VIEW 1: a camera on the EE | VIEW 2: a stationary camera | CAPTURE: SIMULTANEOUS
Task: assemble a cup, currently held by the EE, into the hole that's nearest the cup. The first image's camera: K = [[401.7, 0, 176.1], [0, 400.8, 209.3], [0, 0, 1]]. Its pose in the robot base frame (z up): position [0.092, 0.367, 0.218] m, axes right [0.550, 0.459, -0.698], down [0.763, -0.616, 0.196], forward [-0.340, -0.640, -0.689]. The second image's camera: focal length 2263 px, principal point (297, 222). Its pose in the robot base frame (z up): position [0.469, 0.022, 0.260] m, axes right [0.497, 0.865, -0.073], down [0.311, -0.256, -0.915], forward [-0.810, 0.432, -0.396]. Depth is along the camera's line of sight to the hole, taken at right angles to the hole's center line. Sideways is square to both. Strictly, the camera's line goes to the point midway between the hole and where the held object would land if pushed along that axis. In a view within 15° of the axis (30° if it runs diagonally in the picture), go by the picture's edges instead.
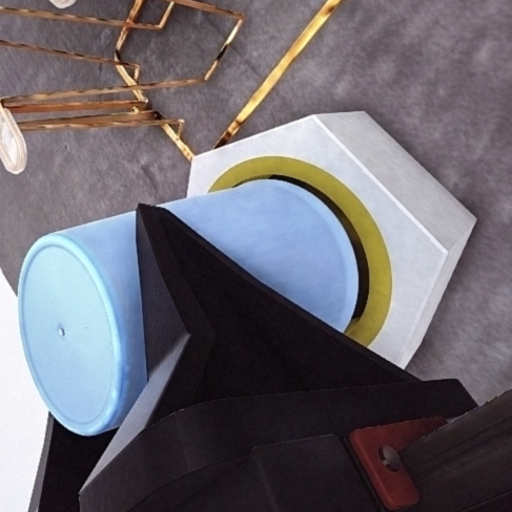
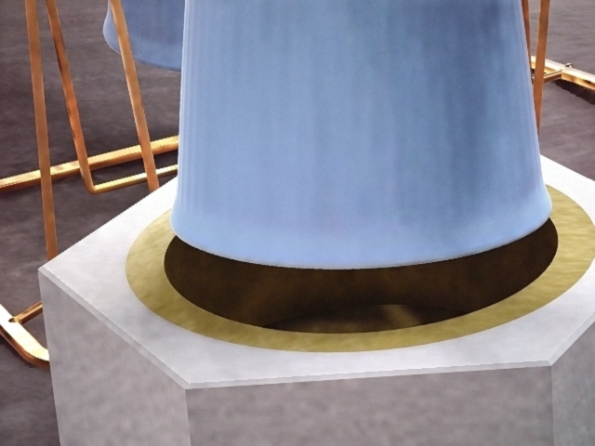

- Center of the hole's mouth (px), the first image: (275, 263)
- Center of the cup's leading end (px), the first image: (267, 268)
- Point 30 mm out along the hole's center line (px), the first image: (238, 283)
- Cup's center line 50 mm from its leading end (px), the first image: (196, 290)
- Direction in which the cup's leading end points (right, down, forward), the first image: [0.71, -0.07, 0.71]
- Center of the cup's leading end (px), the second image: (360, 213)
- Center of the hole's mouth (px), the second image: (360, 245)
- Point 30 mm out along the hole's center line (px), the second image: (351, 118)
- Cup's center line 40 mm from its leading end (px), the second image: (353, 34)
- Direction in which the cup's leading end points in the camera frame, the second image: [0.04, 0.96, 0.28]
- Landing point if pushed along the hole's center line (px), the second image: (362, 245)
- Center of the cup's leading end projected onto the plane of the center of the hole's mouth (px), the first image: (276, 263)
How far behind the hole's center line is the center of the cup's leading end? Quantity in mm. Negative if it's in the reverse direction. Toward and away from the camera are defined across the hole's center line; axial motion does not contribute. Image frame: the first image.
0
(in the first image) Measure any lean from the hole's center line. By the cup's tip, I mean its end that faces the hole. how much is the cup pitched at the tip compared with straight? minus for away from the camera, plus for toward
-4°
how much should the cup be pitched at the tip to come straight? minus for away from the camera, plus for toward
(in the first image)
+4°
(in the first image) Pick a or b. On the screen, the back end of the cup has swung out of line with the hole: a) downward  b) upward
b
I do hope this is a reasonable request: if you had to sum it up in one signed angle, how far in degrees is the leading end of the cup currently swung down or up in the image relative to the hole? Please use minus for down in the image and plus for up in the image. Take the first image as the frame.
-6°
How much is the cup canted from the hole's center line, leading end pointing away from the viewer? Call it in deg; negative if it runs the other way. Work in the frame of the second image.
-7
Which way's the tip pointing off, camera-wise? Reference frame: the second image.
Toward the camera.
